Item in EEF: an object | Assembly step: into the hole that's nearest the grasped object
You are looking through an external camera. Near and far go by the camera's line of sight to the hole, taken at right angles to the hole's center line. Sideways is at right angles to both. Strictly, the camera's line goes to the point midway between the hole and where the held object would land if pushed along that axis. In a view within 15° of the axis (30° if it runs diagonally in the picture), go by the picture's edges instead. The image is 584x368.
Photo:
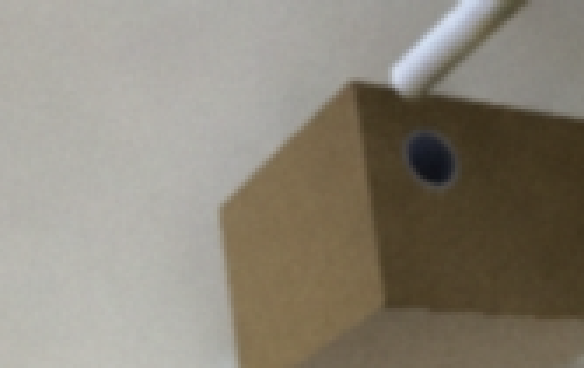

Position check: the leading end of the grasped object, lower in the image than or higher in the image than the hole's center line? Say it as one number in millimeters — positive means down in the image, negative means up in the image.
-8
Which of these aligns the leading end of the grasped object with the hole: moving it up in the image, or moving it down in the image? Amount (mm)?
8 mm down
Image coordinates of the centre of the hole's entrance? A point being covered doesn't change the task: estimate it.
(431, 159)
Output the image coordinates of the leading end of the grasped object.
(407, 82)
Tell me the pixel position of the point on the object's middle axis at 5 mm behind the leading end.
(432, 59)
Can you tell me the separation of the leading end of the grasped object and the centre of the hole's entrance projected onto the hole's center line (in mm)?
5
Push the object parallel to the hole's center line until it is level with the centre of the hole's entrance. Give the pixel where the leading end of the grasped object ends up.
(386, 101)
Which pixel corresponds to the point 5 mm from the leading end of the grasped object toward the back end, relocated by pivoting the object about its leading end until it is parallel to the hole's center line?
(430, 61)
